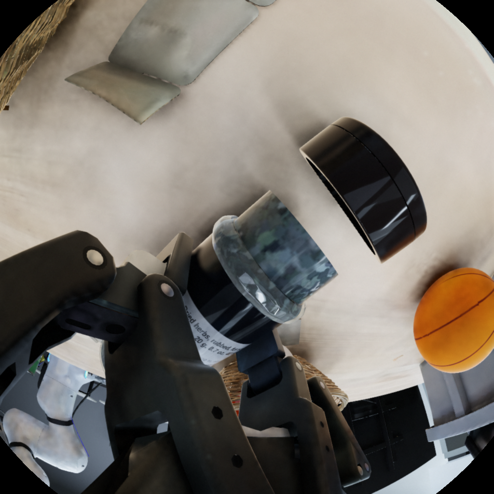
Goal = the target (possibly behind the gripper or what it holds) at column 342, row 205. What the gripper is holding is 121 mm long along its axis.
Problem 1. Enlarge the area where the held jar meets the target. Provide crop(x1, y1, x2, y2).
crop(180, 70, 430, 320)
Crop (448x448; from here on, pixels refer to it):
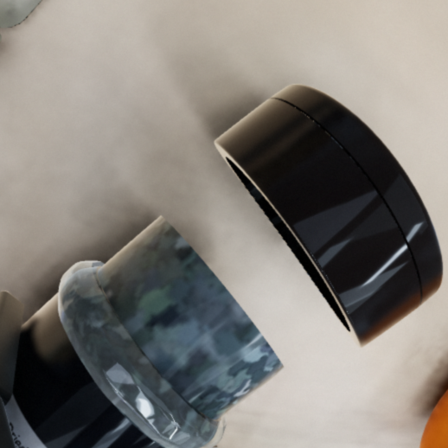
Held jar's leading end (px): [223, 291]
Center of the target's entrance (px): [290, 242]
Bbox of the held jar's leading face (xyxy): [161, 215, 284, 368]
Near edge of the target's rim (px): [295, 238]
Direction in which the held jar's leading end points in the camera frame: [0.75, -0.63, -0.22]
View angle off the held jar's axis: 88 degrees
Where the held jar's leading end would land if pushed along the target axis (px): [290, 243]
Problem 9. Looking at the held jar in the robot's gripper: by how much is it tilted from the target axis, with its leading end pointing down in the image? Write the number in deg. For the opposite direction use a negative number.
-4
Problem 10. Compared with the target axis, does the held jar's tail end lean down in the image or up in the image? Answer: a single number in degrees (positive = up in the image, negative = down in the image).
-4
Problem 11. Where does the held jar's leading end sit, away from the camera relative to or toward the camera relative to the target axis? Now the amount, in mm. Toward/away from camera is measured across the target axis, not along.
Can't tell exactly from this view: probably between 4.0 mm toward and 14.0 mm away. A closer look or another angle would help.
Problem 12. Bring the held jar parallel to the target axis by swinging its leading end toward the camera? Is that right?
Yes
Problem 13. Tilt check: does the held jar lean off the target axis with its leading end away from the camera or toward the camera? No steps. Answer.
Away
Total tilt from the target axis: 12 degrees
